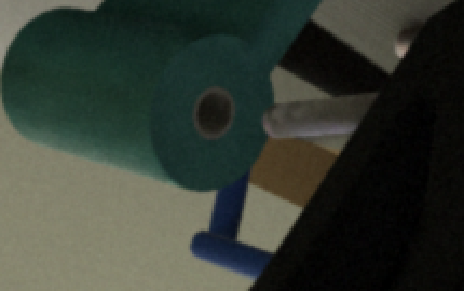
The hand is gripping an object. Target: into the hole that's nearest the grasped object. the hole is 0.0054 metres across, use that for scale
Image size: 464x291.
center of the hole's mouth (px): [214, 113]
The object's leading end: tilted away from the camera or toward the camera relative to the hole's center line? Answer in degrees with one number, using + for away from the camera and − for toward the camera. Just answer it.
18
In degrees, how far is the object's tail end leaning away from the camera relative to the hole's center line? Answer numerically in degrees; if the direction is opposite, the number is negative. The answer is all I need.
-18
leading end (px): [276, 121]
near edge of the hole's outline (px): [197, 109]
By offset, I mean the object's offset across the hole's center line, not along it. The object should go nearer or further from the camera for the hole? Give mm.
Nearer, 2.0 mm.
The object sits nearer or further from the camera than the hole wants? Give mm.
Further, 2.0 mm.
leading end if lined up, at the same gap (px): [262, 124]
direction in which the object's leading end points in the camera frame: [-0.44, 0.13, 0.89]
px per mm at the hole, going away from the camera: 6.2
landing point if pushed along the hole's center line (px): [227, 110]
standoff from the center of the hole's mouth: 9.4 mm
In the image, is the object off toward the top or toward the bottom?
Top
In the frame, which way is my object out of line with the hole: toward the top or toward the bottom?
top
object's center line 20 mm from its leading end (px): [354, 113]
